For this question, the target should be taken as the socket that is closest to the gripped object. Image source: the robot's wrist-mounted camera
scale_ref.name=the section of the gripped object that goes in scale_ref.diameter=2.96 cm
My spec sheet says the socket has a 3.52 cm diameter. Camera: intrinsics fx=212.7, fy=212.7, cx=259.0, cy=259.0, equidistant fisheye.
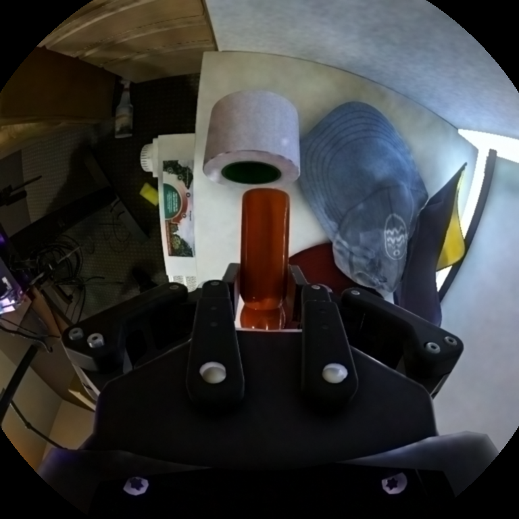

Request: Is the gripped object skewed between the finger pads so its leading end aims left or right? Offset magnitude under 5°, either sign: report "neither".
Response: neither
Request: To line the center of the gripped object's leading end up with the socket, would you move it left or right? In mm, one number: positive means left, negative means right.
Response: +10.0
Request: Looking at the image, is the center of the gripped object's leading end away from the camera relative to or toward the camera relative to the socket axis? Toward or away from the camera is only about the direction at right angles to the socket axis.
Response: toward
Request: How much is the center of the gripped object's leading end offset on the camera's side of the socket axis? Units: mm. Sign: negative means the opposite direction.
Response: +4.4
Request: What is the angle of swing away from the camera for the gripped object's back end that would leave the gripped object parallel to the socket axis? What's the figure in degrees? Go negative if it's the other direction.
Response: -6.1
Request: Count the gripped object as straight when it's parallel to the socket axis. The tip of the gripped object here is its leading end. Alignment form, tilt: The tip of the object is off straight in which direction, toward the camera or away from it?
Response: The tip is off straight by 6.1° toward the camera.
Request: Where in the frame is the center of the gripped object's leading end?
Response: (266, 191)
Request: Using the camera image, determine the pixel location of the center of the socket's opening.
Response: (251, 174)
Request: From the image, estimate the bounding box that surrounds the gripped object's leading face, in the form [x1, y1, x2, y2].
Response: [244, 186, 288, 196]
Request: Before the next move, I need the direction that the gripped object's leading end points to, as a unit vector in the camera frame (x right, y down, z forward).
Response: [0.03, -0.99, -0.10]
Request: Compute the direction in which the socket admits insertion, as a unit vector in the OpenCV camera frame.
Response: [0.04, -1.00, 0.01]
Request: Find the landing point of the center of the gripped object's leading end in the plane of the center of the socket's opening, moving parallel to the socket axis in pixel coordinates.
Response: (266, 172)
